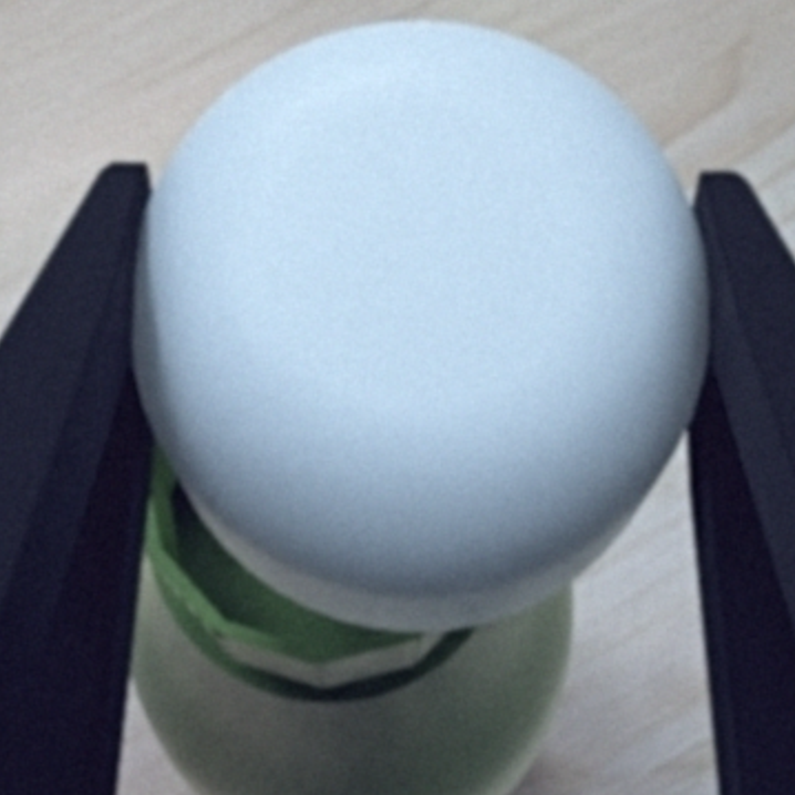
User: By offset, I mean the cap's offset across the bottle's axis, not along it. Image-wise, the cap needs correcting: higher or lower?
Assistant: Lower
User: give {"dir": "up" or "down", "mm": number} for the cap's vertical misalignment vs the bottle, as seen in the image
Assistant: {"dir": "up", "mm": 2.7}
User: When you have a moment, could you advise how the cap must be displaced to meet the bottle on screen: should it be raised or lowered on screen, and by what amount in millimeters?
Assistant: Lowered, 2.7 mm
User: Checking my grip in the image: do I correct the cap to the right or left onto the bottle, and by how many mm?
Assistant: Left, 8.3 mm
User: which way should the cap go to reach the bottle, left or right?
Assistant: left
